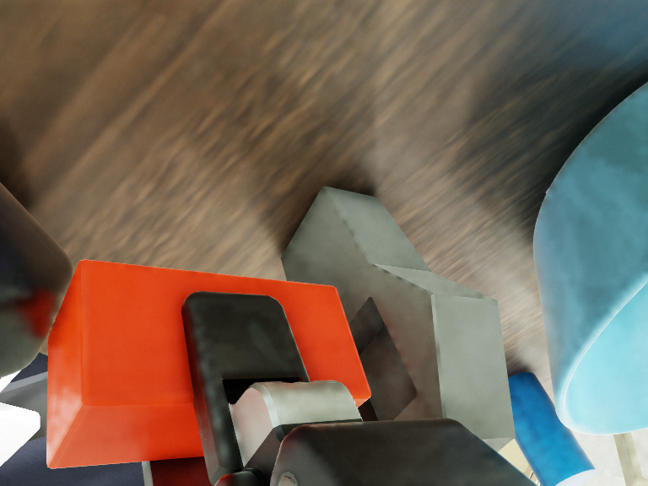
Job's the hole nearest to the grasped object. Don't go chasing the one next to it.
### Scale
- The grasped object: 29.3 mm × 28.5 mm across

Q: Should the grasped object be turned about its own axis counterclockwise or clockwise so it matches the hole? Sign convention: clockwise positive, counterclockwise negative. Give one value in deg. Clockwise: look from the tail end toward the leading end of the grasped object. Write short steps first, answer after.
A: Across its leading end, its midline runs from [308, 316] to [340, 424]
Matched to the hole, that would run from [305, 320] to [344, 420]
So it's rolled about 7° clockwise
Answer: -7
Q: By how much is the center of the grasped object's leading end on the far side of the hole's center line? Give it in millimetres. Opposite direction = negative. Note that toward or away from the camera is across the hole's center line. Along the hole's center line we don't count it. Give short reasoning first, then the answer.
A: Leading end at [323, 367], hole at [363, 375]
Gap along the axis ≈ 14.4 mm
Pushed straight in, it lands at [370, 367]
Its miss has a component of 6.8 px toward the camera
Scale that way ≈ 2.34 px/mm
Offset = 6.8 / 2.34 = 2.9 mm
Answer: -2.9
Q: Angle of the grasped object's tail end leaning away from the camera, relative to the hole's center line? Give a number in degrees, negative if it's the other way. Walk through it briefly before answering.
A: If it were straight, the grasped object would be seen about 57° from end-on
It's seen about 56° from end-on
Its tail end leans 57 - 56 = 1° toward the camera, so its leading end points away from the camera
Answer: -1
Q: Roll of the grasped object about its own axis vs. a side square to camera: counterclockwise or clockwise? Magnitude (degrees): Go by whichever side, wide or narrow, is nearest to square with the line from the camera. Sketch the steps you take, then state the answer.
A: Across its leading end, its midline runs from [308, 316] to [340, 424]
Square to the camera, that would run from [324, 306] to [322, 430]
So it's rolled about 29° counterclockwise
Answer: counterclockwise, 29°
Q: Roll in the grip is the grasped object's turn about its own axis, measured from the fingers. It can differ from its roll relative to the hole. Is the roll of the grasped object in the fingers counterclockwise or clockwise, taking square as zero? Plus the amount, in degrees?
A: clockwise, 7°
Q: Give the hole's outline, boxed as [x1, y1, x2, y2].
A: [320, 294, 418, 459]
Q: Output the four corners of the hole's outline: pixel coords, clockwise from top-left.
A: [370, 294], [418, 393], [356, 459], [320, 361]
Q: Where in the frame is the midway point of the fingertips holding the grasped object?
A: [204, 350]
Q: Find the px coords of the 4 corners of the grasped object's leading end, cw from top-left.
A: [337, 284], [374, 396], [310, 449], [283, 344]
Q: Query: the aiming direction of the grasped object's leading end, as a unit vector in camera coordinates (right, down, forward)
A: [0.83, 0.13, 0.55]
